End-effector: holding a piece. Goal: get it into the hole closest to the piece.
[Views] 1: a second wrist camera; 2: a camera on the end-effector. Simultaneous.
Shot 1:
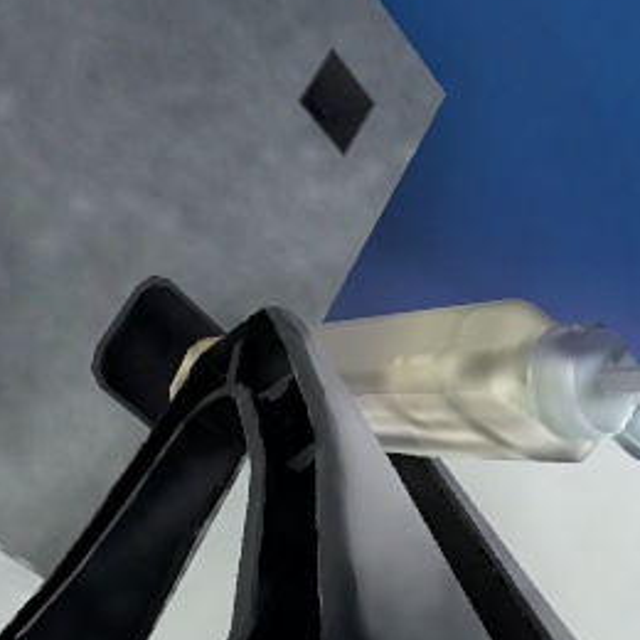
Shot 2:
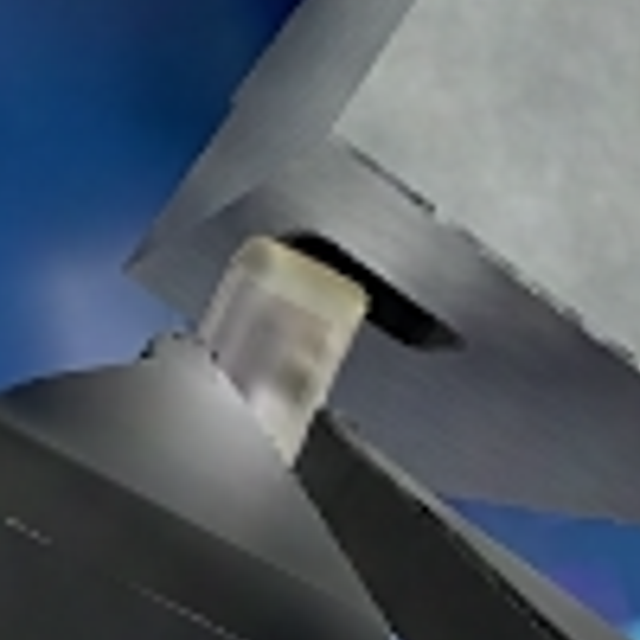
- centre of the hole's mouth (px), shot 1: (175, 367)
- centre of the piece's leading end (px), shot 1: (217, 394)
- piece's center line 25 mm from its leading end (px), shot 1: (336, 390)
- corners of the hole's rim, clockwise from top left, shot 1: (154, 272), (251, 363), (196, 458), (89, 370)
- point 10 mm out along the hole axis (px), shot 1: (223, 368)
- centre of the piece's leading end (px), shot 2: (306, 264)
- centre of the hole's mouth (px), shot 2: (364, 293)
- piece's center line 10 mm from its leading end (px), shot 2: (264, 352)
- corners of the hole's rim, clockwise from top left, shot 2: (269, 248), (313, 228), (469, 343), (409, 350)
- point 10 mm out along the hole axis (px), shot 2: (315, 376)
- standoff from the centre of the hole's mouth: 1.0 mm
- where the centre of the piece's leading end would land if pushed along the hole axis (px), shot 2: (311, 256)
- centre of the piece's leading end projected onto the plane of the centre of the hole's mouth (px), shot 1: (212, 394)
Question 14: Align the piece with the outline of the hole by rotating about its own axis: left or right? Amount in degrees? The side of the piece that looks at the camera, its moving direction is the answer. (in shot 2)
7° right
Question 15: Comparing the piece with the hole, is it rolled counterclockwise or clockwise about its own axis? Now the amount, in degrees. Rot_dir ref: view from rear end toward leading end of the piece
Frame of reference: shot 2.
7° counterclockwise
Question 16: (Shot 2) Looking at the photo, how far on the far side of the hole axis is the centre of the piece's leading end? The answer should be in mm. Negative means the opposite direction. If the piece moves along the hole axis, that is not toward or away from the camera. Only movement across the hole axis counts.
-1.1
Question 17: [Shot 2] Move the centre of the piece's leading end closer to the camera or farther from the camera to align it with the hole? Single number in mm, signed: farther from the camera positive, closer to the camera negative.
+1.1
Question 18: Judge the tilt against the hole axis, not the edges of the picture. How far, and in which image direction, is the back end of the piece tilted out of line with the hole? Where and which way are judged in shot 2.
7° to the right
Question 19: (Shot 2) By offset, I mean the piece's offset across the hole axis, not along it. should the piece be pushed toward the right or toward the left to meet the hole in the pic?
toward the right
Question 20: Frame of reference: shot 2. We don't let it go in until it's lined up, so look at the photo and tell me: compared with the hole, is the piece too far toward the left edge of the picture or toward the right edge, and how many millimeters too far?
Toward the left edge, 6.7 mm
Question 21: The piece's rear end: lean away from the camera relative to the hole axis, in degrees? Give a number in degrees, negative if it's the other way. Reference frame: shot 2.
+1
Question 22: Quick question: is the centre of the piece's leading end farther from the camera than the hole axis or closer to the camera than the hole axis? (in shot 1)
farther
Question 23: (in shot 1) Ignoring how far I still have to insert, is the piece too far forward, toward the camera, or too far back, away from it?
It's too far back.
